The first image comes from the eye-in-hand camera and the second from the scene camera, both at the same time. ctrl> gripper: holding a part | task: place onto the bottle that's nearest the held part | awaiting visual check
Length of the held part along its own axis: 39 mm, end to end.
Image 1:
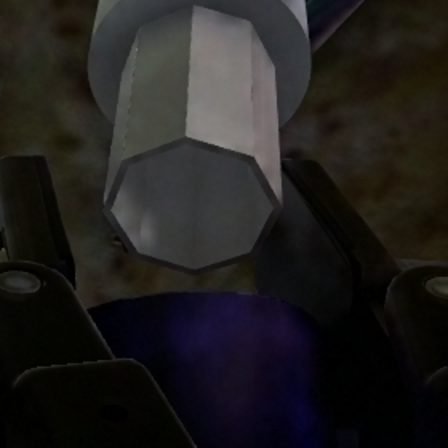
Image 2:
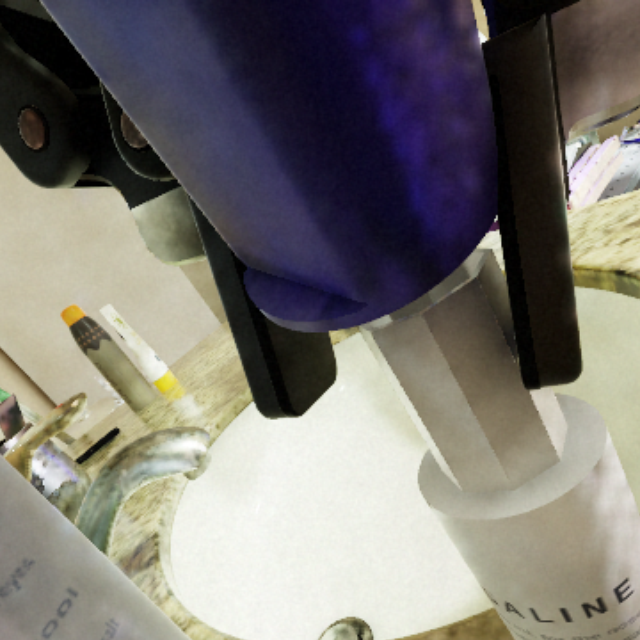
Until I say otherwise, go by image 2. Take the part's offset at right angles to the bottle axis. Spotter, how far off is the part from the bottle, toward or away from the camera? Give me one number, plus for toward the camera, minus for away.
+10.4 mm
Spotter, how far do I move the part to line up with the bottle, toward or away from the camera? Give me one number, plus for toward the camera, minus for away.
-10.4 mm
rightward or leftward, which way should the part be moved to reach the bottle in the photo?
rightward
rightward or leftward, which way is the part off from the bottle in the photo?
leftward
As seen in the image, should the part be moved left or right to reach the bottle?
Right
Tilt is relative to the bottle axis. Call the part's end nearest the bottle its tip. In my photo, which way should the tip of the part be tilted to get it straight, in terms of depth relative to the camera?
Toward the camera
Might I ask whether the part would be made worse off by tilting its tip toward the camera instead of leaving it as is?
No
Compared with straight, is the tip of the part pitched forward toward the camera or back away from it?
The tip is pitched back away from the camera.
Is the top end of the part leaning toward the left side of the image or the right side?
Right side
